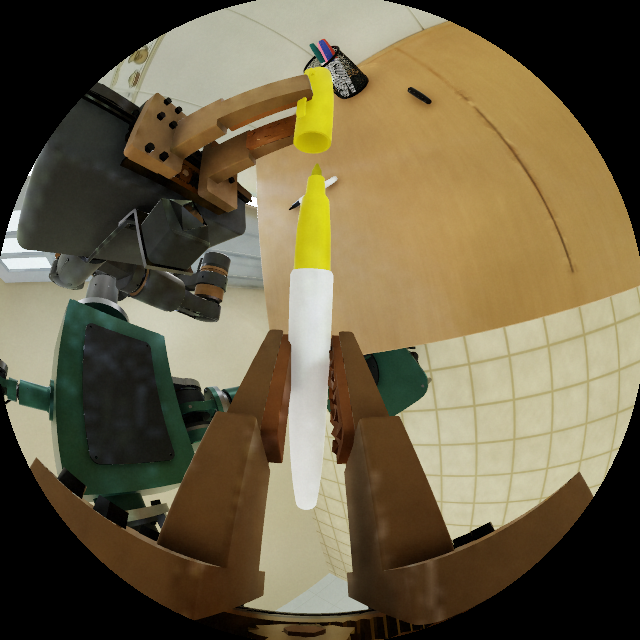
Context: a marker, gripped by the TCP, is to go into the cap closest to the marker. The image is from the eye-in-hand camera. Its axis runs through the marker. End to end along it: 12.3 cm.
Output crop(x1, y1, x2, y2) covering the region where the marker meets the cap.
crop(270, 130, 420, 280)
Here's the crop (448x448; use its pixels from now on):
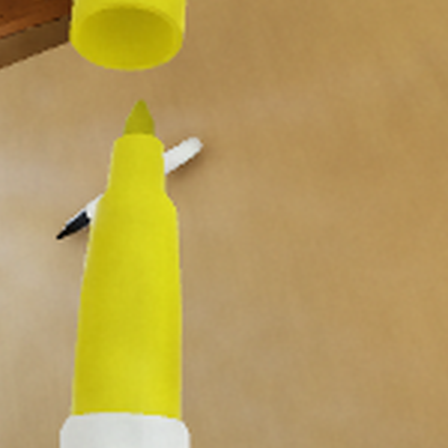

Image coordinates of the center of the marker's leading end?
(140, 102)

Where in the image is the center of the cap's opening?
(126, 37)

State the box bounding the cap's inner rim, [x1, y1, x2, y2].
[77, 6, 175, 66]

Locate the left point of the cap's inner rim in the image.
(76, 35)

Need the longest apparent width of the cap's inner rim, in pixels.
99

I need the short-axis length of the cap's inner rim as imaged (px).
60

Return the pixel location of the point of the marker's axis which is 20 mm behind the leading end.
(132, 264)

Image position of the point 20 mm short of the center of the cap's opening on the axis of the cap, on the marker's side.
(114, 170)

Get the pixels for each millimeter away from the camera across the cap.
5.2

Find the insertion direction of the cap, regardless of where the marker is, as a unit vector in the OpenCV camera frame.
[0.05, -1.00, -0.04]

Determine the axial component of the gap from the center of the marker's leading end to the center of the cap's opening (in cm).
1.21

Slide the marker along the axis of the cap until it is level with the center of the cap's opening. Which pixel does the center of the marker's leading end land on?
(146, 26)

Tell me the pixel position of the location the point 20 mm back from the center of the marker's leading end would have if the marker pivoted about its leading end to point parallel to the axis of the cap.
(129, 262)

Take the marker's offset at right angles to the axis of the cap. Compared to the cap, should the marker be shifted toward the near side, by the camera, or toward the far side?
Toward the far side, 2.4 mm.
